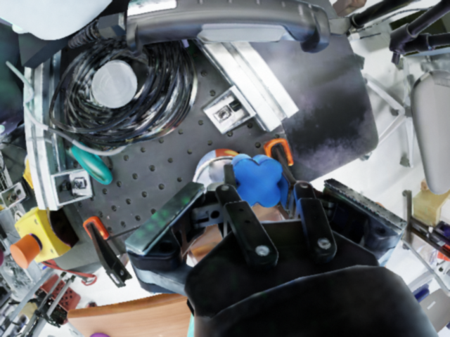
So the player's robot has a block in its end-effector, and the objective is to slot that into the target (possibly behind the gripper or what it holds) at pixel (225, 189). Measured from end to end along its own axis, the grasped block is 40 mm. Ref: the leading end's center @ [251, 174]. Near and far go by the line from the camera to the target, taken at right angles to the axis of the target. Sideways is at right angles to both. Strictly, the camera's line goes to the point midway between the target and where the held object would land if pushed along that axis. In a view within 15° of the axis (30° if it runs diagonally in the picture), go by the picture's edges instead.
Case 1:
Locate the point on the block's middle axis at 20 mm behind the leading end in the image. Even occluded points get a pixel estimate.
[254, 178]
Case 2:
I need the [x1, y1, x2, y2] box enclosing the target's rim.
[195, 159, 255, 216]
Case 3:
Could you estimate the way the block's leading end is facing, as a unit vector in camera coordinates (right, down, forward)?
[-0.01, -0.15, 0.99]
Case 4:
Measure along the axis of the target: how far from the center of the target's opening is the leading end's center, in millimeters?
Hard to tell from this far: probably 0 to 19 mm. A closer look would help.
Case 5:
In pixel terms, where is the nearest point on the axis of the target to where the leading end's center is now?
[226, 192]
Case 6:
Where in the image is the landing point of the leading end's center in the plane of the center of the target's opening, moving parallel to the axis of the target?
[249, 172]
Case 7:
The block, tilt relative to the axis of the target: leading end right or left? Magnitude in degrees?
1° right
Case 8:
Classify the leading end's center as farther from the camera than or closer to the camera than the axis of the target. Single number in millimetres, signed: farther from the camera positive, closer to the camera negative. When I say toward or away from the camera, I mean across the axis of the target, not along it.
-5.5
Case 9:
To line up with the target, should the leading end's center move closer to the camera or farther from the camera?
farther
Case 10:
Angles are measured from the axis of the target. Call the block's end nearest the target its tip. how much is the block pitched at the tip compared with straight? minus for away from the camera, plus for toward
-5°
